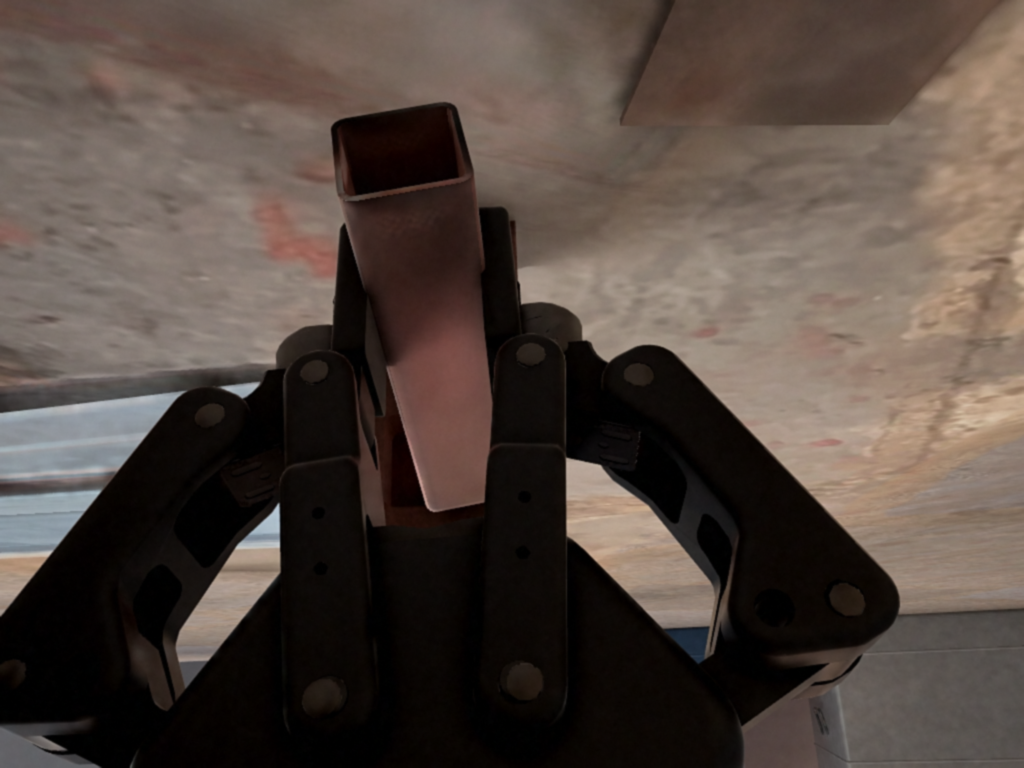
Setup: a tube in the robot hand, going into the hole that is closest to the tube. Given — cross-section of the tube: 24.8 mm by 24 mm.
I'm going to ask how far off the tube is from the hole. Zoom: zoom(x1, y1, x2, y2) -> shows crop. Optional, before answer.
zoom(240, 250, 630, 640)
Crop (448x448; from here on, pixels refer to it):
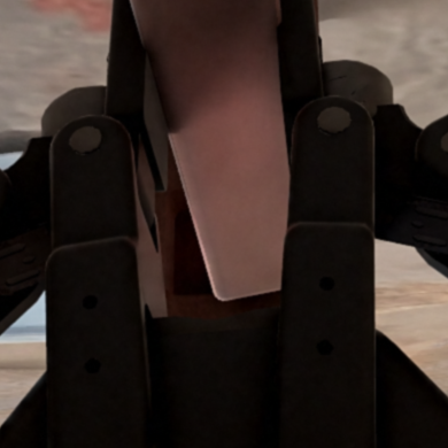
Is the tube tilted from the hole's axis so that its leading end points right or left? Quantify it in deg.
Right, 4 deg
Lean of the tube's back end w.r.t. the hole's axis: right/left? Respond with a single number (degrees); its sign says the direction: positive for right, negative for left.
-4
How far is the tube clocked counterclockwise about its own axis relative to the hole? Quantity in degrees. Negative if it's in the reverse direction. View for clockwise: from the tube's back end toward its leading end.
10
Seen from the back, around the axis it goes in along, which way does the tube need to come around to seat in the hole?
Clockwise
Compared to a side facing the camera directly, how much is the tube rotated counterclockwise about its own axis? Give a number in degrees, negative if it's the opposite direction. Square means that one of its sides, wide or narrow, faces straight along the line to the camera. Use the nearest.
-1
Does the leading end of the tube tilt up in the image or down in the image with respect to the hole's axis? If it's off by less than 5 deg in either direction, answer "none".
Down
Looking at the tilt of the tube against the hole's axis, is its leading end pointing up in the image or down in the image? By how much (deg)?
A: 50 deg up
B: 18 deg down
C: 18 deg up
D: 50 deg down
B
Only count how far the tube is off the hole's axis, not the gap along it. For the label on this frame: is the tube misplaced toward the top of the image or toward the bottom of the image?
Bottom
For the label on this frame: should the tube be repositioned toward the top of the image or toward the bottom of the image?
Top
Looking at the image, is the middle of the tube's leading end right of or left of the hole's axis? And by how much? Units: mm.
Right, 10 mm
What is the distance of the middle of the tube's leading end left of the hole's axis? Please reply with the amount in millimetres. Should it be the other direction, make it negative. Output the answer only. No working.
-10
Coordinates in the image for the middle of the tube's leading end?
[256, 250]
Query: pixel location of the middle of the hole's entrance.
[218, 239]
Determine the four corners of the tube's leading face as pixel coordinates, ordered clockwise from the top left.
[202, 218], [295, 200], [314, 283], [215, 303]
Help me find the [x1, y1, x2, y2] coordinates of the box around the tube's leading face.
[202, 200, 314, 303]
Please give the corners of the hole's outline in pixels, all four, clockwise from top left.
[166, 189], [270, 185], [273, 292], [164, 295]
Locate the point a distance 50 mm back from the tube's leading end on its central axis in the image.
[230, 119]
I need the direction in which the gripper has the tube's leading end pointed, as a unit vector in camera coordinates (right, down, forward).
[0.06, 0.61, 0.79]
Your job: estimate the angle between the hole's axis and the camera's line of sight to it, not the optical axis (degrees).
16 deg
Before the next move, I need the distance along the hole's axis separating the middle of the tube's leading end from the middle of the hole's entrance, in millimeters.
5 mm
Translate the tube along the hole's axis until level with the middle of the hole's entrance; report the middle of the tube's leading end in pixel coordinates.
[257, 254]
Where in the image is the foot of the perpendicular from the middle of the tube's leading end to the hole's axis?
[217, 234]
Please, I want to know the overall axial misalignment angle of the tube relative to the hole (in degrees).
18 deg
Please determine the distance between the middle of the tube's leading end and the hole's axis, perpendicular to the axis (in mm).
11 mm
